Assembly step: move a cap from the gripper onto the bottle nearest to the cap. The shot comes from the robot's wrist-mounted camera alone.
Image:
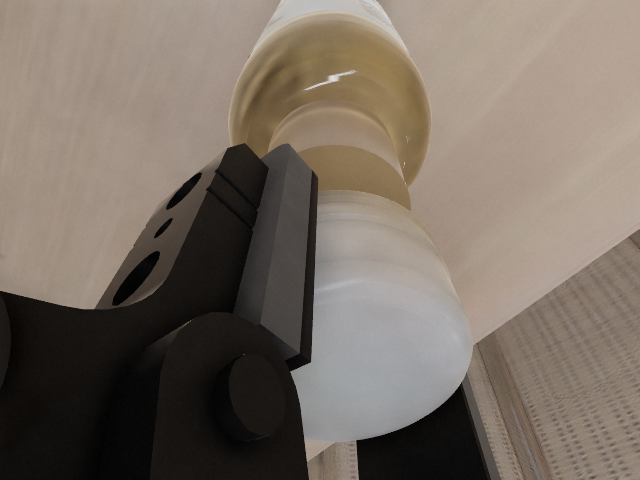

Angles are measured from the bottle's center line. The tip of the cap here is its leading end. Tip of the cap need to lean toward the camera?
Yes
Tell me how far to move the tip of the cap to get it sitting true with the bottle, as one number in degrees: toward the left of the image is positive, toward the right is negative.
-3.6°
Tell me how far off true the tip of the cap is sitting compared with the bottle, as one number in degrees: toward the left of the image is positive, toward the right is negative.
3.6°
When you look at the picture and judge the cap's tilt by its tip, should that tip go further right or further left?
The tip should go further right.
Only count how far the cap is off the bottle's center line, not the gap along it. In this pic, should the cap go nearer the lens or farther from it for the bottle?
Nearer
